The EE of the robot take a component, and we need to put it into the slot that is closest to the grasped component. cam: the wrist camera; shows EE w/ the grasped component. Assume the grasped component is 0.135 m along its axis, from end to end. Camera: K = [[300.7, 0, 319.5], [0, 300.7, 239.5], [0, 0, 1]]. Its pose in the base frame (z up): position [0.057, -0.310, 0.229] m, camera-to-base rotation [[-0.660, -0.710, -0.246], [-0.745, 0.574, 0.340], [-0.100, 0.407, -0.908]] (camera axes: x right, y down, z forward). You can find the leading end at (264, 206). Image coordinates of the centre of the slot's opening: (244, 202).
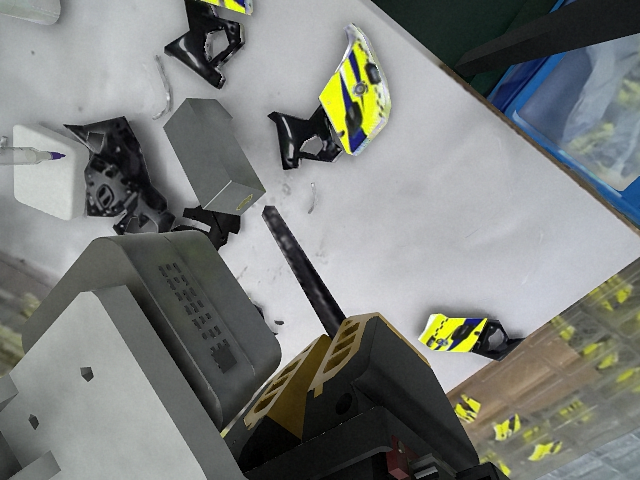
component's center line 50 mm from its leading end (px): (306, 275)
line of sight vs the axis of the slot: 60 degrees
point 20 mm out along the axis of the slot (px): (258, 228)
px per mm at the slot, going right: 1.7
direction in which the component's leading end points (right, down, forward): [-0.52, -0.81, 0.28]
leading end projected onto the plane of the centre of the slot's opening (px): (258, 196)
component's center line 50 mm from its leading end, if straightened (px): (304, 276)
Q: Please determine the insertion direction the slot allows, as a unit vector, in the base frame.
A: [0.84, 0.00, -0.55]
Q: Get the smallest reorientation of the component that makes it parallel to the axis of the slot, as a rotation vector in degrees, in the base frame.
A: [-1, 1, -1]
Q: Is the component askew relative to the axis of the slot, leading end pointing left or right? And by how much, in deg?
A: left, 2 degrees
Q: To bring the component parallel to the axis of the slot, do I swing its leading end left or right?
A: right
